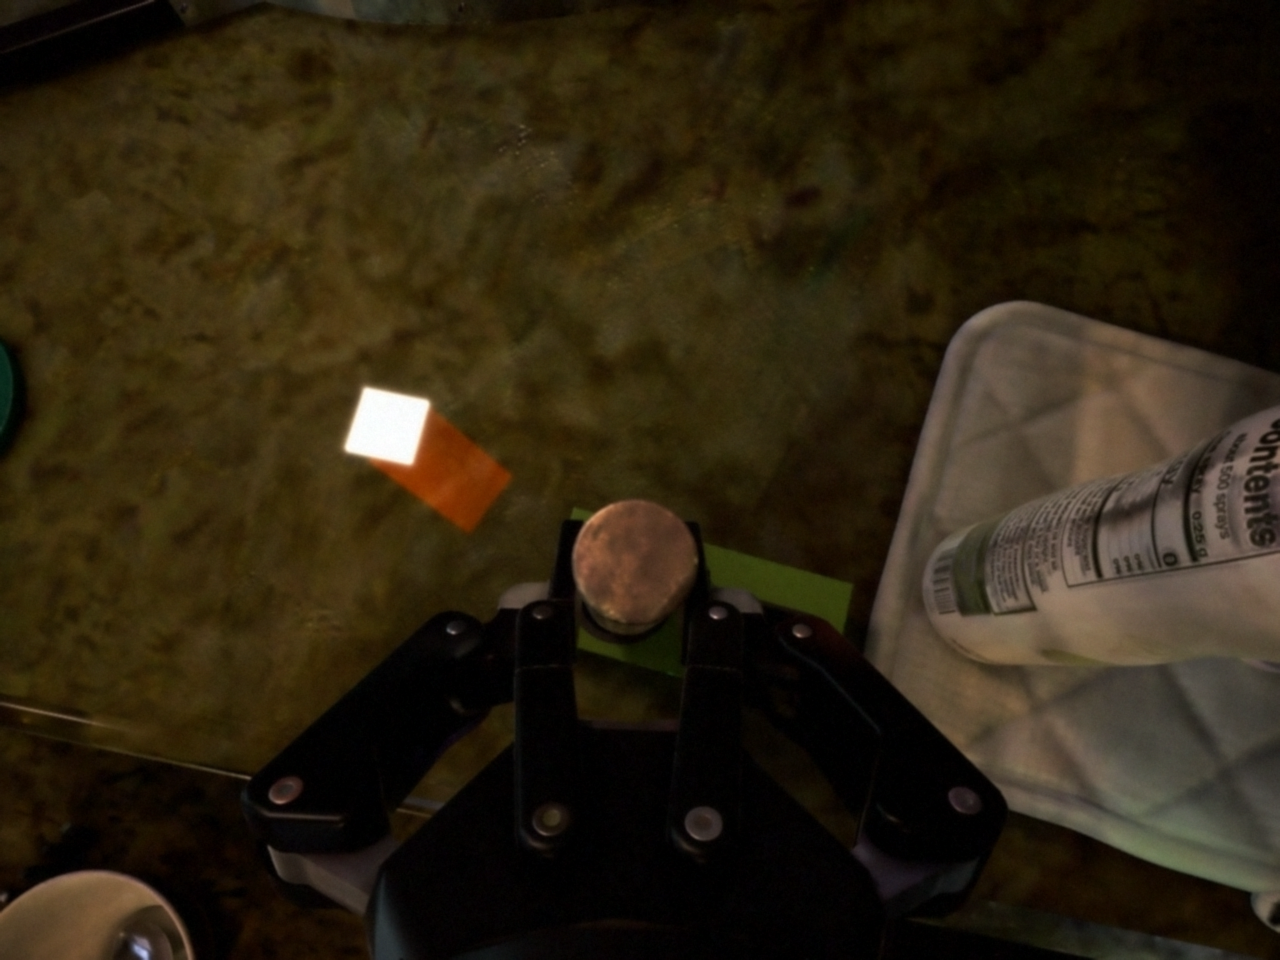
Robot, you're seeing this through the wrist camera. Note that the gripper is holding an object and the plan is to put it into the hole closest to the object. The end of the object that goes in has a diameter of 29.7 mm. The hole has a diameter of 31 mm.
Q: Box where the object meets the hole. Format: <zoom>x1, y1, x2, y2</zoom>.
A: <zoom>540, 490, 740, 690</zoom>
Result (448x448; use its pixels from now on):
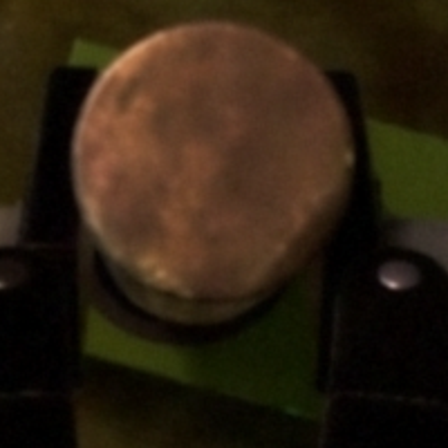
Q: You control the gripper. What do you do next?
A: Shift the object 2 mm left. Then push it straight in.
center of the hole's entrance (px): (183, 222)
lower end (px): (197, 222)
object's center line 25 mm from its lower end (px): (200, 206)
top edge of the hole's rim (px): (184, 119)
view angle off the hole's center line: 4.6°
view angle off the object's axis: 5.1°
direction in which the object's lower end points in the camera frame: [-0.03, 0.23, 0.97]
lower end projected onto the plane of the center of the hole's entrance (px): (197, 224)
